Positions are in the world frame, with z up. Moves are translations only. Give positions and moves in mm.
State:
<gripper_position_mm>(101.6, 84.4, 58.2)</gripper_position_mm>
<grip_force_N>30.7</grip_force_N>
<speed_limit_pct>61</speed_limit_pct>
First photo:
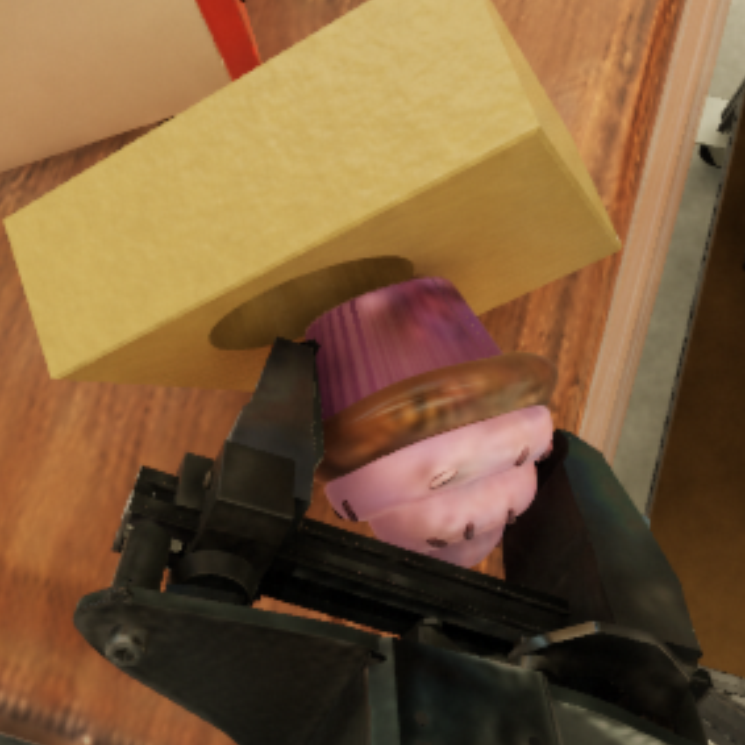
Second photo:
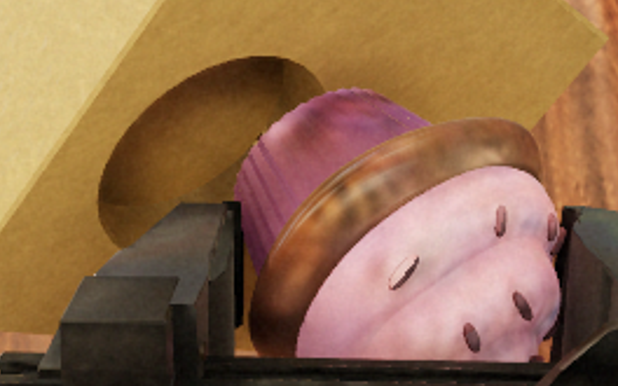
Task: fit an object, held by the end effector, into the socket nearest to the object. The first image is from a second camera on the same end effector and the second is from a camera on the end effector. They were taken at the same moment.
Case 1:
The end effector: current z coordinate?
58.2
